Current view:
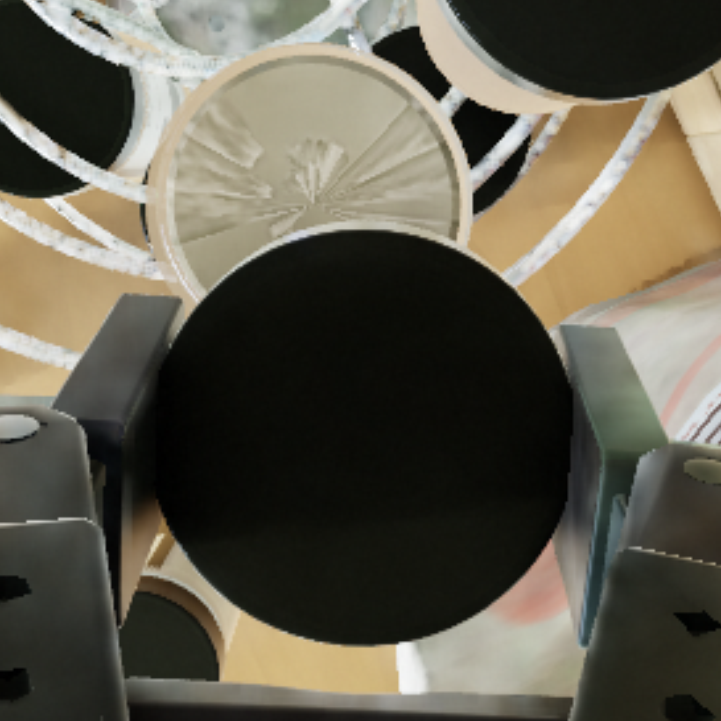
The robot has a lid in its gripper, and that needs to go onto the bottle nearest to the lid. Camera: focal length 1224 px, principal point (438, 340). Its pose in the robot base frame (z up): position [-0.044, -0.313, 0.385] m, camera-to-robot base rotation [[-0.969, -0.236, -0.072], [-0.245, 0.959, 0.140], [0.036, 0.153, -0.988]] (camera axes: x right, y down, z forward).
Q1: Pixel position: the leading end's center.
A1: (365, 419)
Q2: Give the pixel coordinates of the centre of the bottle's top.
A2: (313, 205)
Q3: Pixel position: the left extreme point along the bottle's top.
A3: (172, 205)
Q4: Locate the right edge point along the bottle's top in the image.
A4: (453, 205)
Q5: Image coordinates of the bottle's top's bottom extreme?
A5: (315, 344)
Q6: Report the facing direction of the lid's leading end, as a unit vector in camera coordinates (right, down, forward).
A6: [-0.05, -0.16, 0.99]
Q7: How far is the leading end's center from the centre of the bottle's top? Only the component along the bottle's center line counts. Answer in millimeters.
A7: Unclear from nearly end-on: probably 16 to 33 mm. A look from the side would help.
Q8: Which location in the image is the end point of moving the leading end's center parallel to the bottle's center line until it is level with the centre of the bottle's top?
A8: (370, 375)
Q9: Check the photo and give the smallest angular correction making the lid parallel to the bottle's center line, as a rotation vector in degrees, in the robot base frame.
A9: [0, 1, 0]
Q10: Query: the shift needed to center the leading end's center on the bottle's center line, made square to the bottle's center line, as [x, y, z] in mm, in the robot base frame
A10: [12.7, -20.5, 0.0]
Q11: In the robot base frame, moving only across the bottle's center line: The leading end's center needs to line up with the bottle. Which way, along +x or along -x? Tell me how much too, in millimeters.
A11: +x, 13 mm
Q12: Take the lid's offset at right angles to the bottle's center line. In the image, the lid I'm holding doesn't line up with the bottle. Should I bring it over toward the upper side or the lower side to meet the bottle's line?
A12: upper
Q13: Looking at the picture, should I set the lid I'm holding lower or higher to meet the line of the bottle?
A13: higher
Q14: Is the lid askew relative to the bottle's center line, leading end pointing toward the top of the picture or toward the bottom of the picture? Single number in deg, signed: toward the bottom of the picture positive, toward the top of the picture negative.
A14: -1
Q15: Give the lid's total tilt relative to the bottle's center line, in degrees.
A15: 1 deg
